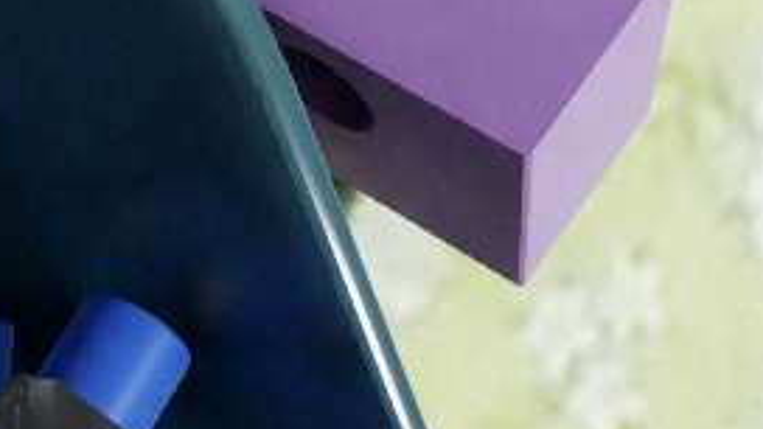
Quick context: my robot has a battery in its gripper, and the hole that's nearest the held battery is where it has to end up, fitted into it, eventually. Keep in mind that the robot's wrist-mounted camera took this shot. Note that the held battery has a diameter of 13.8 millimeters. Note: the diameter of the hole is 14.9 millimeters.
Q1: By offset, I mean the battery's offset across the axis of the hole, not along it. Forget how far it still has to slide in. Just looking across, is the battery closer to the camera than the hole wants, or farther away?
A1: farther away
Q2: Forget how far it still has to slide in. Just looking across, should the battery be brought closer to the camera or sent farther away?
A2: closer
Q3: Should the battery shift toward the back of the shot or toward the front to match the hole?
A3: Toward the front
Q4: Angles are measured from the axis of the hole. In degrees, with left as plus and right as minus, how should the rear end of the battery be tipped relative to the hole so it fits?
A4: +5°
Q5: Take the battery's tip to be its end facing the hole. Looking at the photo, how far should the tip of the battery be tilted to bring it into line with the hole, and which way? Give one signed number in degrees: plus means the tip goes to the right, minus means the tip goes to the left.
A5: 5°
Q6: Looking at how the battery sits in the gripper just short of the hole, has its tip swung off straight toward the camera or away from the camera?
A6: Its tip has swung 11° away from the camera.
